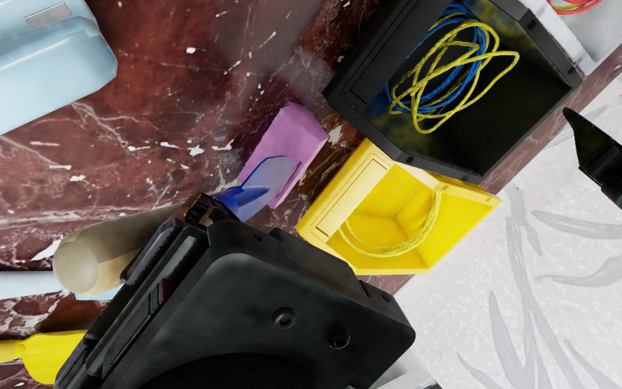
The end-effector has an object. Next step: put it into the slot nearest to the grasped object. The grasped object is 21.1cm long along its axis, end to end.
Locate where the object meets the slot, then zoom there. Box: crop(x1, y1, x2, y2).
crop(200, 110, 370, 280)
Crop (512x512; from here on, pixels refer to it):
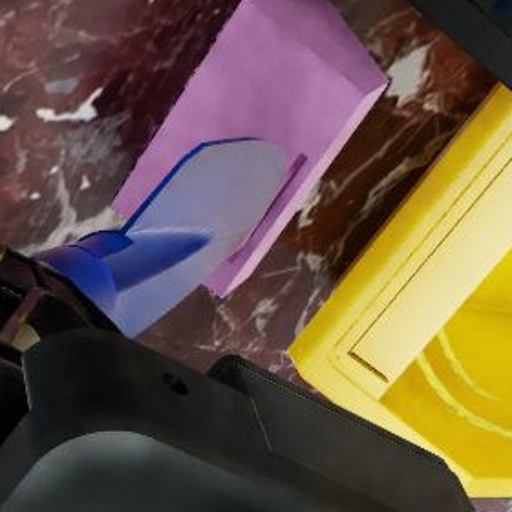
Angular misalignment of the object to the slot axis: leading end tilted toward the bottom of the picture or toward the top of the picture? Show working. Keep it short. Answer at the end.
Leading end at (251, 227)
50 mm back along its center line: (175, 250)
If it were straight, that would be at (157, 293)
The difference has a component of 43.6 px toward the top of the picture
At about 4.58 px/mm, that's 43.6 / 4.58 = 9.5 mm
Its rear end leans asin(9.5 / 50) = 11° that way, so its leading end points toward the bottom of the picture
=> Down
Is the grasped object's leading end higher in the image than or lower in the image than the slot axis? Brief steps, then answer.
Leading end at (251, 227), slot at (264, 208)
Gap along the axis ≈ 9.9 mm
Pushed straight in, it lands at (266, 216)
Its miss has a component of 7.1 px toward the bottom of the picture
Scale that way ≈ 3.9 px/mm
Offset = 7.1 / 3.9 = 1.8 mm
=> Lower
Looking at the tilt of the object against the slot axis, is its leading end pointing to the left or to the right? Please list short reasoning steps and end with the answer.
Leading end at (251, 227)
50 mm back along its center line: (175, 250)
If it were straight, that would be at (157, 293)
The difference has a component of 17.8 px to the right
At about 4.4 px/mm, that's 17.8 / 4.4 = 4.0 mm
Its rear end leans asin(4.0 / 50) = 5° that way, so its leading end points to the left
=> Left
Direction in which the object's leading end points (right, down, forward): [0.25, -0.11, 0.96]
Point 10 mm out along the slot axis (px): (248, 219)
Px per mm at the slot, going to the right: 3.8
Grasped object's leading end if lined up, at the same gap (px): (249, 219)
